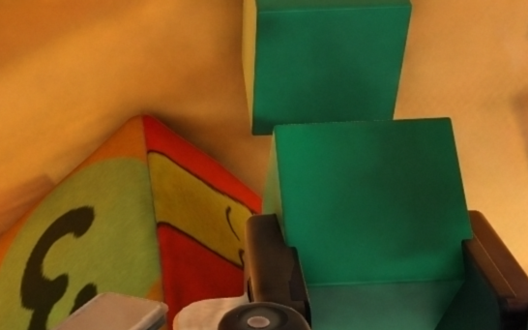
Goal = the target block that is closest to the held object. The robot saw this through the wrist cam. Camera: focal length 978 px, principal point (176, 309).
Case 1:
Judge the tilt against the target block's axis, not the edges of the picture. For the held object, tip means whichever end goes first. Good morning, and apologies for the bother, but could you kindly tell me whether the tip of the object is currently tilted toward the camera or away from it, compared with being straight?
Toward
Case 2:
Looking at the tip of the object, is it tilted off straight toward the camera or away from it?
Toward
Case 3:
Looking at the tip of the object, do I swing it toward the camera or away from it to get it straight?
Away
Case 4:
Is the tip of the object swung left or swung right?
It's swung right.
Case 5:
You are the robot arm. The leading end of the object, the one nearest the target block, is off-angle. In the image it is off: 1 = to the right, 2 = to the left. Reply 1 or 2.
1
